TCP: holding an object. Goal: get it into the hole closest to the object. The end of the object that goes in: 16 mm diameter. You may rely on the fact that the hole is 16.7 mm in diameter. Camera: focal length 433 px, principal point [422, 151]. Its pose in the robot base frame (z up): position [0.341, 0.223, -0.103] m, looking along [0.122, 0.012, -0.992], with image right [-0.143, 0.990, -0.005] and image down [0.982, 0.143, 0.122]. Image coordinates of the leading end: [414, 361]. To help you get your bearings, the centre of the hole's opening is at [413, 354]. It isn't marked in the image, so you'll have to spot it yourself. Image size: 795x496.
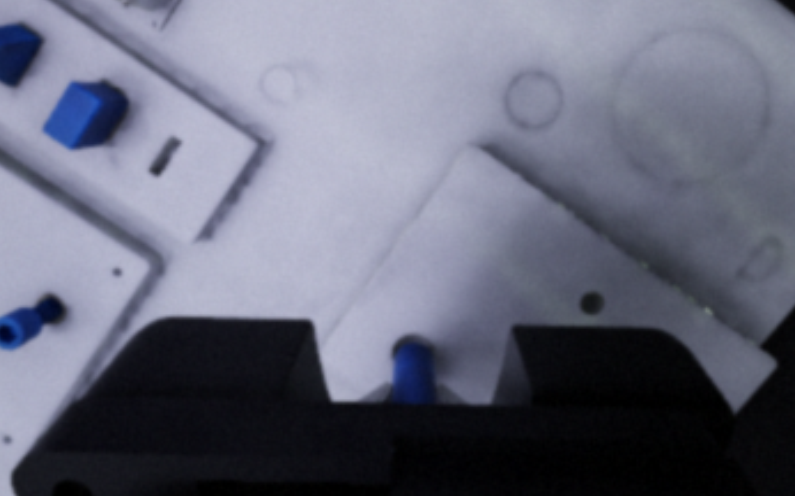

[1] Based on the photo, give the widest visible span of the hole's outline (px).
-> 43
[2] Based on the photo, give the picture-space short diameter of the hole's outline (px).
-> 40
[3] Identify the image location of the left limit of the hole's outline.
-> [392, 353]
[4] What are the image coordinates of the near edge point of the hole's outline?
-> [414, 334]
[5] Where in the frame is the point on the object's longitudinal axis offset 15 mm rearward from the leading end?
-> [413, 387]
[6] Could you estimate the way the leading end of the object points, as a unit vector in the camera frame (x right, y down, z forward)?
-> [0.00, -0.13, 0.99]
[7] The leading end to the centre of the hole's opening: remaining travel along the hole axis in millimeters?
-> 1.8 mm
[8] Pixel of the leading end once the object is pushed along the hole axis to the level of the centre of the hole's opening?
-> [414, 358]
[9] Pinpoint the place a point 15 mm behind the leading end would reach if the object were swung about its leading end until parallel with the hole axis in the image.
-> [413, 386]
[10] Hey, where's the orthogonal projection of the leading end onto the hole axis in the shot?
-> [413, 357]
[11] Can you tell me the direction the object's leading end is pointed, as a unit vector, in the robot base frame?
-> [0.00, 0.00, -1.00]
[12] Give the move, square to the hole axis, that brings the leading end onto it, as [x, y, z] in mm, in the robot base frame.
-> [-1.6, -0.6, 0.0]
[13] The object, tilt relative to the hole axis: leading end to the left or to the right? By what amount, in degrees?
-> 0 degrees
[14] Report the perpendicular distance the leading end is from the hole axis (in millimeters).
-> 1.7
